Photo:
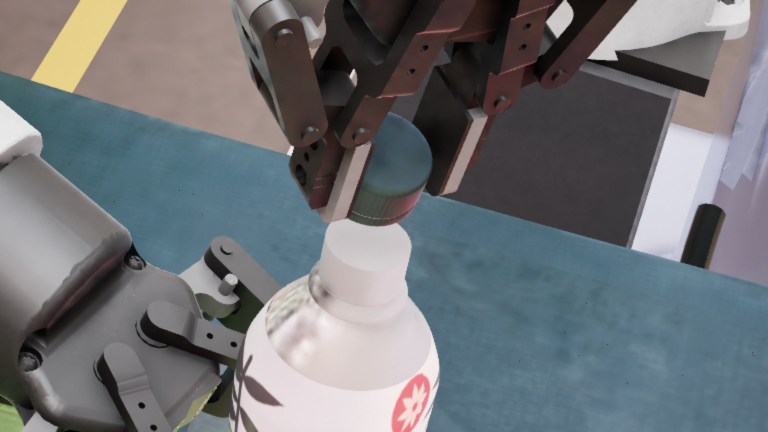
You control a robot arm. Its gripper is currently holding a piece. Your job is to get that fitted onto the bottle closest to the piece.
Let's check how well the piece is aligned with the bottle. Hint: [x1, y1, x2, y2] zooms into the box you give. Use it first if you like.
[240, 110, 470, 340]
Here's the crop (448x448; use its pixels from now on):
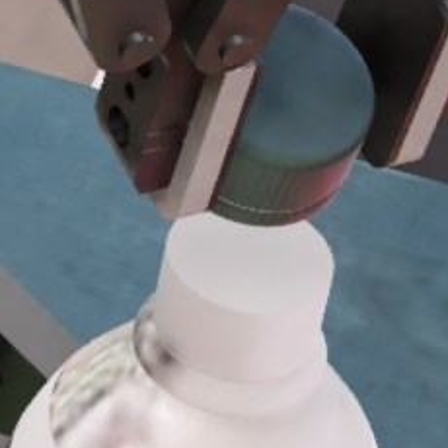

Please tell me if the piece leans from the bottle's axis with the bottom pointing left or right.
Left

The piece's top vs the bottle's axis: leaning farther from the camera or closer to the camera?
Closer

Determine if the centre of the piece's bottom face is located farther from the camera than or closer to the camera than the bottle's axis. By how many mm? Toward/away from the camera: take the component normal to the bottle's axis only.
Closer, 2.3 mm

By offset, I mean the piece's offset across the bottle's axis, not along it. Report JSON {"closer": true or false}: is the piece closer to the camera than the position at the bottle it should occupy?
{"closer": true}
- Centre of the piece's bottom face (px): [248, 141]
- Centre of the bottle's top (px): [250, 254]
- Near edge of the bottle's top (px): [238, 310]
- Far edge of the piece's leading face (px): [269, 63]
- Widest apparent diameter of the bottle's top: 169 px
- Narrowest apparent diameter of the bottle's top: 110 px
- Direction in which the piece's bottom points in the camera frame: [-0.30, 0.52, 0.80]
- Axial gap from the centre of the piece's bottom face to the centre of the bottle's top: 24.4 mm
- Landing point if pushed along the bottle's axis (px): [224, 258]
